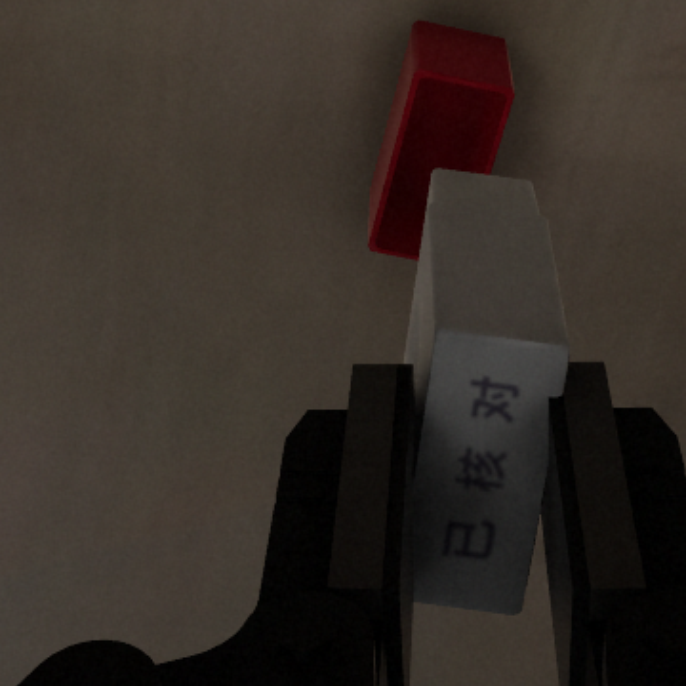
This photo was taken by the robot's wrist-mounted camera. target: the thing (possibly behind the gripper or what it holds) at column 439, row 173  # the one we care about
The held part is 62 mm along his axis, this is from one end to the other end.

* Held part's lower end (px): [465, 283]
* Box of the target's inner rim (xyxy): [372, 74, 509, 264]
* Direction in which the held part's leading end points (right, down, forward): [0.05, -0.31, 0.95]
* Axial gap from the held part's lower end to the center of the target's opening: 39.6 mm
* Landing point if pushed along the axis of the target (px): [456, 157]
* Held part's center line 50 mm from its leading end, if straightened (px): [481, 512]
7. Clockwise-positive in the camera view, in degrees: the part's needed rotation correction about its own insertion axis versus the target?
6°
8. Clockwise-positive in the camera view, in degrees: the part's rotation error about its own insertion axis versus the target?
-6°
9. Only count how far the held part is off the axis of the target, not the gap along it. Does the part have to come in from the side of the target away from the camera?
No
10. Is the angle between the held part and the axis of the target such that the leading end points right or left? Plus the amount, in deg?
0°
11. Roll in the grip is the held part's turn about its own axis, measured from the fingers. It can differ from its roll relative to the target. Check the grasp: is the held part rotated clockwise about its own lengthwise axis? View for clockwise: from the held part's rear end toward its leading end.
Yes
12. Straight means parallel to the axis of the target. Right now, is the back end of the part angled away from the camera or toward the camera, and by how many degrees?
Toward the camera, 13 degrees
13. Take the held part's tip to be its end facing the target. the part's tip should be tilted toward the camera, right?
yes
